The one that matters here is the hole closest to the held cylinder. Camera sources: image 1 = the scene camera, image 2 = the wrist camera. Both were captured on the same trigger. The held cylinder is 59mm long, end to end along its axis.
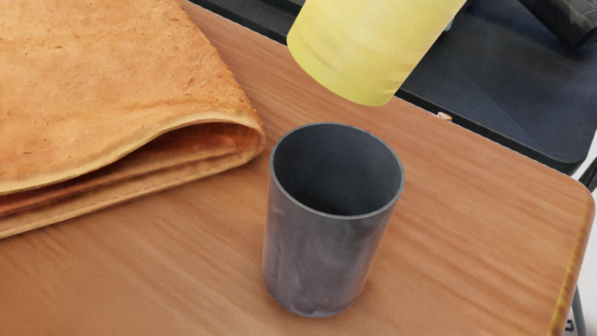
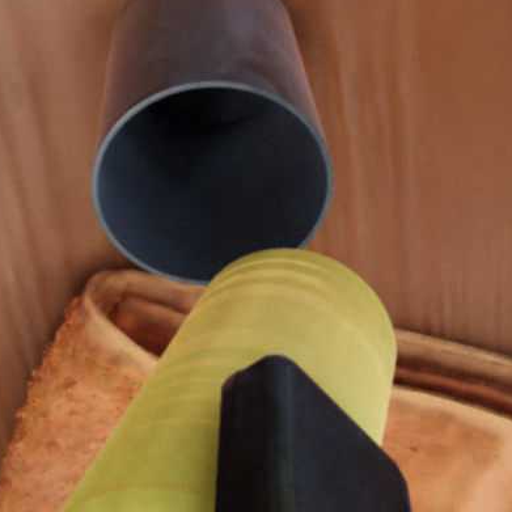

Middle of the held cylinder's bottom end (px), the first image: (339, 66)
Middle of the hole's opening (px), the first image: (337, 165)
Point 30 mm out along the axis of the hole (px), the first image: (355, 88)
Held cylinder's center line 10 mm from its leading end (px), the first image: (361, 32)
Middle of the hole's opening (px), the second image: (213, 189)
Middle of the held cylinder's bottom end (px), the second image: (292, 343)
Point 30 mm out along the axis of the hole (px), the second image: (220, 296)
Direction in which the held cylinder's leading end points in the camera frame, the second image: [0.24, -0.26, 0.93]
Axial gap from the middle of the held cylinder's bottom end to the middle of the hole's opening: 41.0 mm
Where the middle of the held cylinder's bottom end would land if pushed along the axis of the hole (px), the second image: (267, 188)
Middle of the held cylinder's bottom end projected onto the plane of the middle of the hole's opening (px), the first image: (317, 180)

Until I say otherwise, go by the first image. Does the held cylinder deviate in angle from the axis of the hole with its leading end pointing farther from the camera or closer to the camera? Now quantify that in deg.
8 degrees closer

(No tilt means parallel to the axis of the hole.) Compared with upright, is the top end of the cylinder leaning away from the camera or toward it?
away

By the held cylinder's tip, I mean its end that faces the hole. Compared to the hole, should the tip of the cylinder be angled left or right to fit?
Right.

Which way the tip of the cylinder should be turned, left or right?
It should be turned to the right.

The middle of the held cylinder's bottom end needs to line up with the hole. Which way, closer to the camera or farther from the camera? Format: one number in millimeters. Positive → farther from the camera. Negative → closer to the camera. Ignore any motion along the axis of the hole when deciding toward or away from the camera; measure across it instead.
8.5

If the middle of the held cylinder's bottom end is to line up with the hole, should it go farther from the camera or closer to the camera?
Farther
